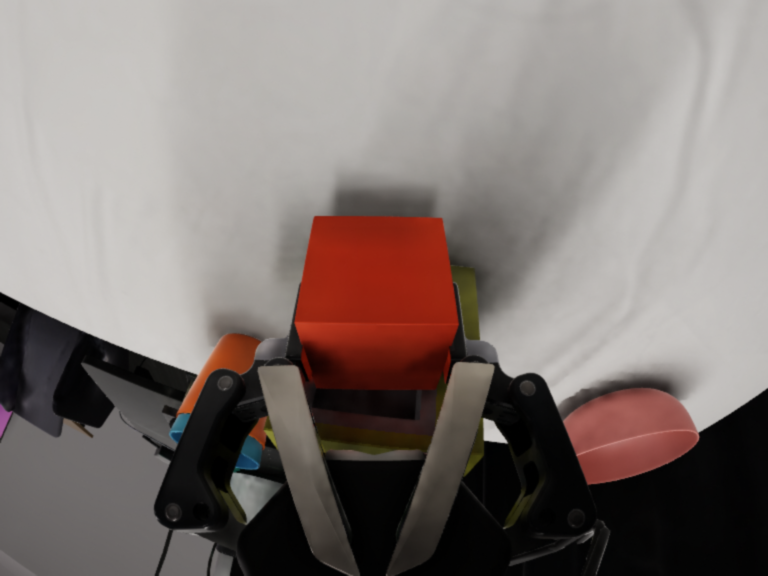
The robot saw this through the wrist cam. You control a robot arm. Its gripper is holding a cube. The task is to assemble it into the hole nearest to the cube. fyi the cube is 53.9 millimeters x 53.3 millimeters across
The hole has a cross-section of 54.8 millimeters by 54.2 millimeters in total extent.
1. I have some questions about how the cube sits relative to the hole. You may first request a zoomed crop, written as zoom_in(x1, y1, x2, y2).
zoom_in(250, 210, 490, 450)
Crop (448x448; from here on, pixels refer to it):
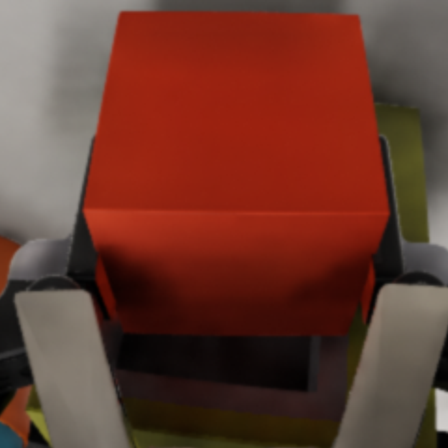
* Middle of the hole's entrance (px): (214, 282)
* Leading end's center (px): (236, 240)
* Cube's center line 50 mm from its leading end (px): (237, 112)
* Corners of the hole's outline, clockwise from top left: (131, 189), (327, 209), (317, 392), (85, 363)
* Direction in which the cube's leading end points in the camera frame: [-0.02, 0.62, 0.78]
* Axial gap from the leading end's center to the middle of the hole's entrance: 3.3 mm
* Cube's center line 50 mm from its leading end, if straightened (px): (239, 99)
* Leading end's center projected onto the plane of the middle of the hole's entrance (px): (236, 248)
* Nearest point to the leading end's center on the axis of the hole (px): (214, 275)
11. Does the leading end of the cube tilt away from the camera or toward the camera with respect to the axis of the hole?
Away
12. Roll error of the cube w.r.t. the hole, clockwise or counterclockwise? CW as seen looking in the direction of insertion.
Counterclockwise
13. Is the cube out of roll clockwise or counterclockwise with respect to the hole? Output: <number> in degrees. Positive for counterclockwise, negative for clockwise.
+6
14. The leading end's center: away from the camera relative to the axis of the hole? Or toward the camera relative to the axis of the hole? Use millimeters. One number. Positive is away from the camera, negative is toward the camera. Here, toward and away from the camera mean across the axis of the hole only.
+10.6
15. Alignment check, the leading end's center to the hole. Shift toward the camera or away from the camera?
Toward
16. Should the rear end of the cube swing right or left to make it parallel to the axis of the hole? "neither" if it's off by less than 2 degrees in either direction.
neither
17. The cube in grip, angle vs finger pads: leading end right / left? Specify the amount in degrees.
Left, 1 degree
